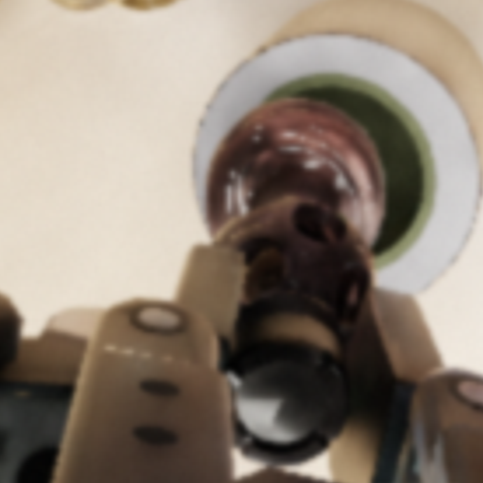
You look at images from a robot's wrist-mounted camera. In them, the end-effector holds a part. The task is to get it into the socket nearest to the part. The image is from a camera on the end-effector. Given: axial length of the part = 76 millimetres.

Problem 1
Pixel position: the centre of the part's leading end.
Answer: (296, 183)

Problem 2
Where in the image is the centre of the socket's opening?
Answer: (335, 176)

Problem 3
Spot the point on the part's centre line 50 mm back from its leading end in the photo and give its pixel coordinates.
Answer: (291, 301)

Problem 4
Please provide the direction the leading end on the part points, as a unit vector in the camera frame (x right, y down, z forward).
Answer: [-0.10, -0.15, 0.98]

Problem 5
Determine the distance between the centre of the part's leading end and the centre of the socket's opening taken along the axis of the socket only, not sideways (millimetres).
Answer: 5.7 mm

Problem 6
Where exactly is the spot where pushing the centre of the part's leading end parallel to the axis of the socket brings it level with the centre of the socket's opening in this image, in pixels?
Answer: (303, 173)

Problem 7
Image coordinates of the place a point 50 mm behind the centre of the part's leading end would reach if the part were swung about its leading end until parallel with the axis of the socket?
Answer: (219, 298)

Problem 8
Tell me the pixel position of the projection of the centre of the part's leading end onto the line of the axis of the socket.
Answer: (329, 186)

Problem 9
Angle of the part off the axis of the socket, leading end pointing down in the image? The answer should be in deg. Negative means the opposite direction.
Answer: -0.5

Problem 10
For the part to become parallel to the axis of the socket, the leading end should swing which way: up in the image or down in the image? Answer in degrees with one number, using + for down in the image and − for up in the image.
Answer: 0.5

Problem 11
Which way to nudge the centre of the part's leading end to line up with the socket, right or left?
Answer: Right

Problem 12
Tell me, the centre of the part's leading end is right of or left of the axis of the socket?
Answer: Left

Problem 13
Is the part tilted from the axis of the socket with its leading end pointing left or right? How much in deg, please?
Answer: Left, 11.3°

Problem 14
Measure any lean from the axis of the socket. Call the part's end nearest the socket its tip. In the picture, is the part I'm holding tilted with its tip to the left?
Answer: Yes
